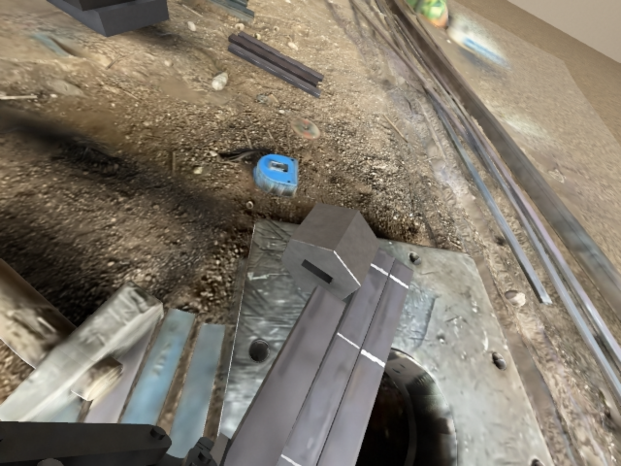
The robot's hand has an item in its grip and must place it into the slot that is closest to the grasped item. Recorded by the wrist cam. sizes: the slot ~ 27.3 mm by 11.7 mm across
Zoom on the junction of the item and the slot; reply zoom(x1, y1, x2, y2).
zoom(180, 220, 400, 440)
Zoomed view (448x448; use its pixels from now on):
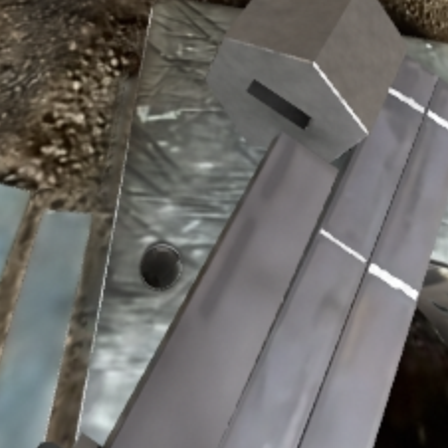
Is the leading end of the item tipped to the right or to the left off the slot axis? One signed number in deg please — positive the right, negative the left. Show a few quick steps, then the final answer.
Leading end at (306, 153)
50 mm back along its center line: (238, 289)
If it were straight, that would be at (235, 287)
The difference has a component of 4.0 px to the right
At about 3.41 px/mm, that's 4.0 / 3.41 = 1.2 mm
Its back end leans asin(1.2 / 50) = 1° that way, so its leading end points to the left
So: -1
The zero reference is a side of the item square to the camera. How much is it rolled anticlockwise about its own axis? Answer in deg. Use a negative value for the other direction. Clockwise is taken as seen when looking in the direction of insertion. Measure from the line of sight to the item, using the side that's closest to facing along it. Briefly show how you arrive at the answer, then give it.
Across its leading end, its midline runs from (278, 133) to (334, 172)
Square to the camera, that would run from (275, 136) to (337, 169)
So it's rolled about 14° clockwise
So: -14
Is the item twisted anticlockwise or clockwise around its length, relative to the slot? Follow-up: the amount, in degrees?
Clockwise, 4°
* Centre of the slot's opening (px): (279, 105)
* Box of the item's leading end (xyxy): [273, 129, 340, 175]
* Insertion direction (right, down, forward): [0.48, -0.66, 0.58]
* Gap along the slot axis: 11.7 mm
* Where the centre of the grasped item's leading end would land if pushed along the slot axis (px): (319, 127)
